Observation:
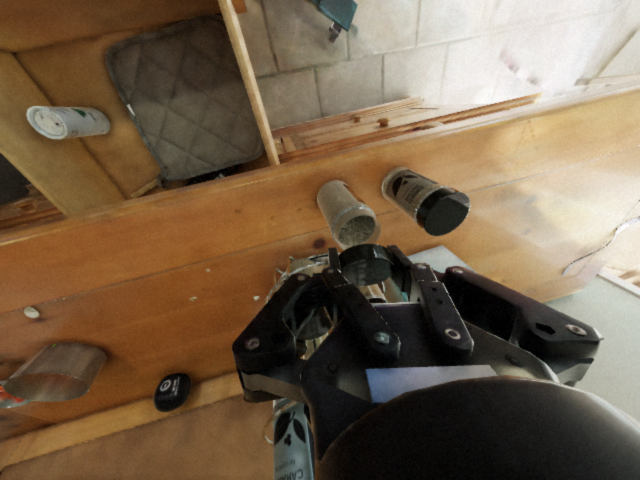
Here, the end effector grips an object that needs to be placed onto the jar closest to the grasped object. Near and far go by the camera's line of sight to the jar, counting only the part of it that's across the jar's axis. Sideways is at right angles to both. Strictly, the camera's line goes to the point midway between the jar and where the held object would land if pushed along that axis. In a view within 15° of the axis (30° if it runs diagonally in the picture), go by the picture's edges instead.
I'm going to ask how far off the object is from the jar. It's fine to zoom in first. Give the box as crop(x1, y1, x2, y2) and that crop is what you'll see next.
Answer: crop(290, 180, 430, 320)
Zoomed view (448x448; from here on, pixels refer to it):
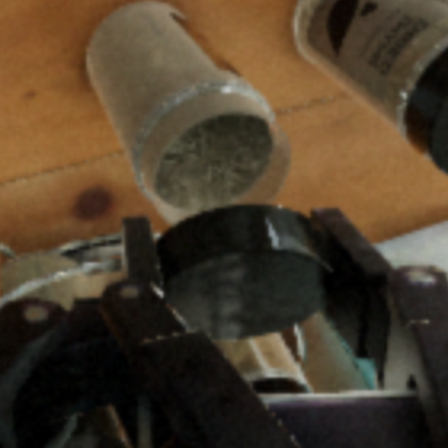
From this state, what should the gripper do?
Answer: Tilt the object's rear end 17 deg right and 10 deg closer to the camera, pivoting on its leading end. Move the object 9 mm right and 8 mm closer to the camera. Then slide it straight on.
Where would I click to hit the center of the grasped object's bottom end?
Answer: (234, 256)
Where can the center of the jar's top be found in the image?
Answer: (221, 175)
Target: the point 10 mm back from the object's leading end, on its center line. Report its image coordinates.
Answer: (240, 291)
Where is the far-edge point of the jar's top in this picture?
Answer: (249, 221)
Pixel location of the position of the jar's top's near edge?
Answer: (190, 122)
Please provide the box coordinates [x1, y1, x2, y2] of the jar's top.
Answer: [150, 109, 291, 234]
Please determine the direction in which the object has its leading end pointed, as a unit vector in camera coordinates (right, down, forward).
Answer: [-0.02, -0.78, 0.63]
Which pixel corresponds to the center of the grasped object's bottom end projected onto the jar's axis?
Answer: (252, 220)
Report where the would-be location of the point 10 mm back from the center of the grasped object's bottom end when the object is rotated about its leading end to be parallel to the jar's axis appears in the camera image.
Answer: (249, 282)
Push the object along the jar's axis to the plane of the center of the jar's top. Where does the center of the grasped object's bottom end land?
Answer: (206, 209)
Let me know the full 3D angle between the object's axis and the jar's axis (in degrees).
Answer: 19 deg
